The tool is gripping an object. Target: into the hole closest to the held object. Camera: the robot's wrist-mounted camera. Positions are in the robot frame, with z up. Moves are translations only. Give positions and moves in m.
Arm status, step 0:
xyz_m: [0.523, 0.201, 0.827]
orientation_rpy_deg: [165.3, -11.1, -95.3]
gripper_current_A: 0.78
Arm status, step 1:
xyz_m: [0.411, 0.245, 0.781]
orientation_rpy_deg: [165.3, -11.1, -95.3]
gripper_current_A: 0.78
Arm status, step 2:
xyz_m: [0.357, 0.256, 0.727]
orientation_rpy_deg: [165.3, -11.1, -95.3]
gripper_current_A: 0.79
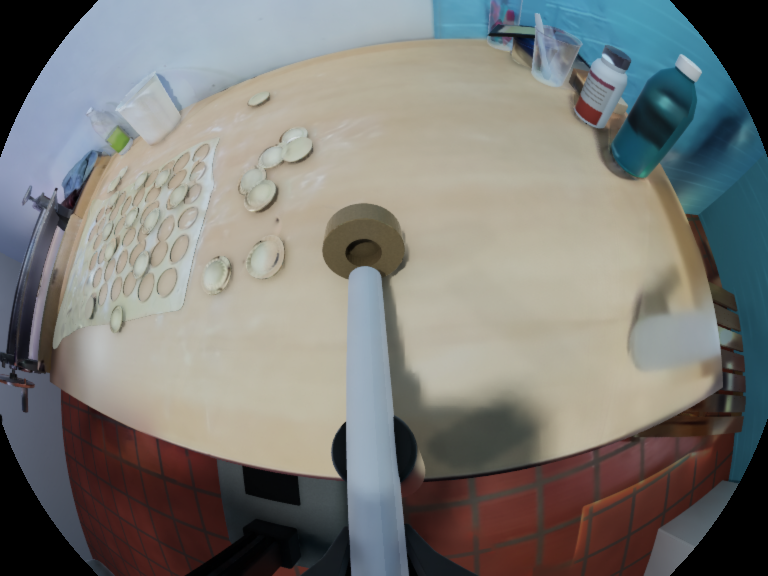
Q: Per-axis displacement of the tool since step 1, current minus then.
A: [-0.054, 0.011, -0.054]

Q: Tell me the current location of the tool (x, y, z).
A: [0.357, 0.256, 0.727]
